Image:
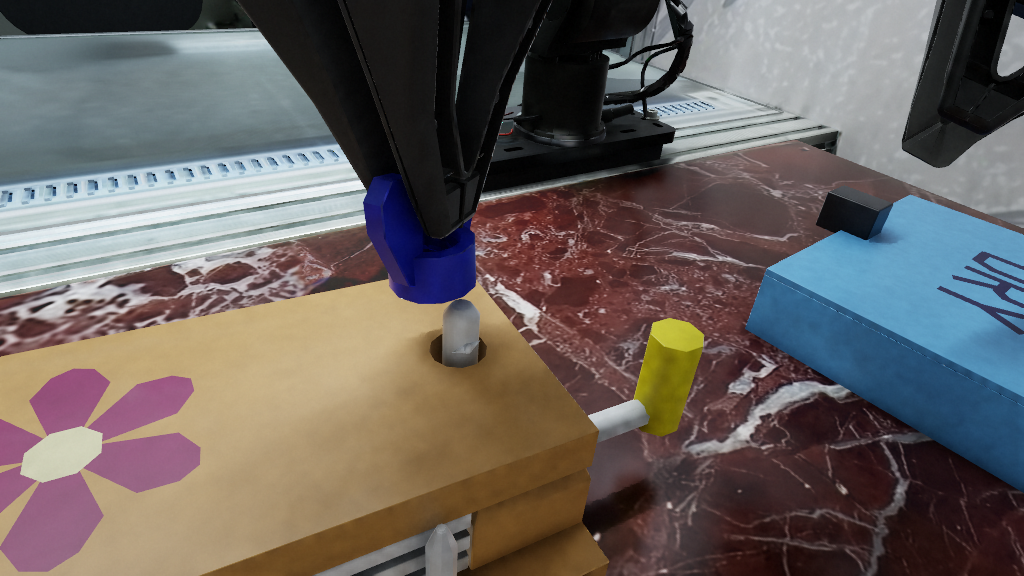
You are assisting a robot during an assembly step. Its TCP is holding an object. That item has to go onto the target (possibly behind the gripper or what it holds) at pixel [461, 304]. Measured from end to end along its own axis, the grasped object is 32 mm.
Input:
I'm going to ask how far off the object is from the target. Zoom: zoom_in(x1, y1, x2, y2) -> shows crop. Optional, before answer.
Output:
zoom_in(380, 210, 500, 330)
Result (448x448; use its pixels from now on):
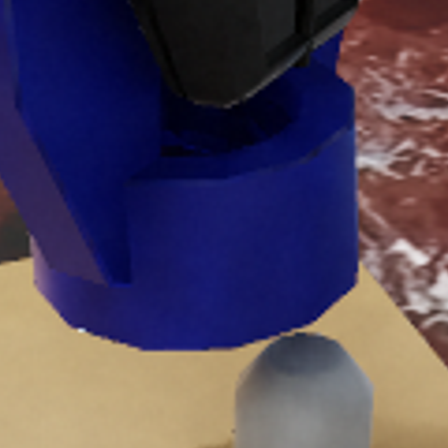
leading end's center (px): [200, 270]
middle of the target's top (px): [305, 352]
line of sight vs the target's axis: 55°
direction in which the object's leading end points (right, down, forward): [-0.01, 0.86, 0.52]
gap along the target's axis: 2 mm
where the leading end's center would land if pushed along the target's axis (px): [200, 297]
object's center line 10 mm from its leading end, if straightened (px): [200, 140]

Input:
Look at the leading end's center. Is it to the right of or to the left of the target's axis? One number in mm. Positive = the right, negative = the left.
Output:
-7

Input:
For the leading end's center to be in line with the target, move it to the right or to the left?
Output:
right

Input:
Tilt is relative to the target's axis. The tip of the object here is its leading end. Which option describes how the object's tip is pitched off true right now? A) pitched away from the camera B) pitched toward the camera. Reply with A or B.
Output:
B

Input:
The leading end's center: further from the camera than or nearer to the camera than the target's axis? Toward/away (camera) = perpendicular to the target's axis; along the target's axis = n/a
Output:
further

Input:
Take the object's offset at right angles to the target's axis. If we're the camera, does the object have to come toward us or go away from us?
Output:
toward us

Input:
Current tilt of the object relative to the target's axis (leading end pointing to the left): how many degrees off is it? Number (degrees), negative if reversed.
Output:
-3

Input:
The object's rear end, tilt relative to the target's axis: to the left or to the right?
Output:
left
